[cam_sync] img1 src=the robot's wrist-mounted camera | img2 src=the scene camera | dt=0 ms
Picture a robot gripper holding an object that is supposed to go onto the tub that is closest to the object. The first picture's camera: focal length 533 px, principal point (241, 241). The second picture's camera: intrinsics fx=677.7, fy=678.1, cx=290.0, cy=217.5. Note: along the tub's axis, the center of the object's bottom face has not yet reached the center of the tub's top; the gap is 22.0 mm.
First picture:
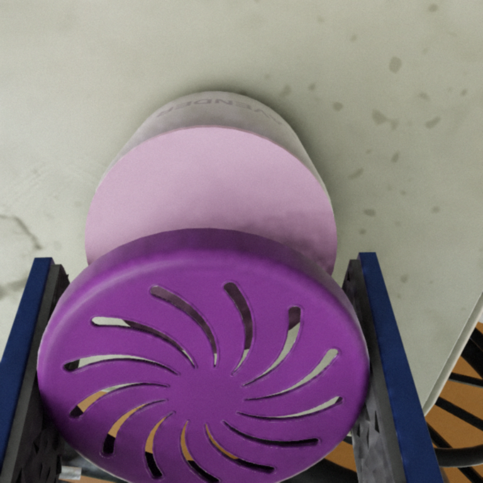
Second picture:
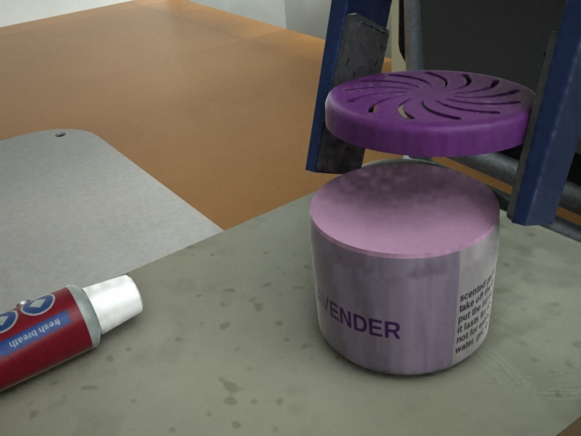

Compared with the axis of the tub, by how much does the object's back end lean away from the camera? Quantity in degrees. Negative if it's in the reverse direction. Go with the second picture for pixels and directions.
4
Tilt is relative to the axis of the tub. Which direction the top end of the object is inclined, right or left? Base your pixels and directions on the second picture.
It is inclined to the right.
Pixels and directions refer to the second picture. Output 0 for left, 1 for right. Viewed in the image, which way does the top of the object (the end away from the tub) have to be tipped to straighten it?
0
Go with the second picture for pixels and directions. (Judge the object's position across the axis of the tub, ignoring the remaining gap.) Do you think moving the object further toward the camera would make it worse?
No
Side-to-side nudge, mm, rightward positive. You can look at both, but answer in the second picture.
-7.4 mm
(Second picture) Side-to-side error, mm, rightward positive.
7.4 mm
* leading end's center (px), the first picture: (206, 364)
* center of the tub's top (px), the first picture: (211, 252)
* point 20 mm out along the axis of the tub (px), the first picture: (208, 299)
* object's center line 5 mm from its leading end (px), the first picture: (205, 383)
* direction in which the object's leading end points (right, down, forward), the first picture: [-0.03, -0.50, 0.86]
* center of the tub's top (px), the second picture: (402, 203)
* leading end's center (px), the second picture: (429, 120)
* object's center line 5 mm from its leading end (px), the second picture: (429, 104)
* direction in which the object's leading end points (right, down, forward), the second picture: [0.04, 0.90, 0.43]
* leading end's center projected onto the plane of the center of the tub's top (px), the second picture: (427, 185)
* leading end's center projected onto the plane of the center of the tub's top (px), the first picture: (210, 305)
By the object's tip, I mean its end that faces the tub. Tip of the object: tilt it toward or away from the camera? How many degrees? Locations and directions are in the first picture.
Away, 4°
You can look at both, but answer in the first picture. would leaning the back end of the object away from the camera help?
no
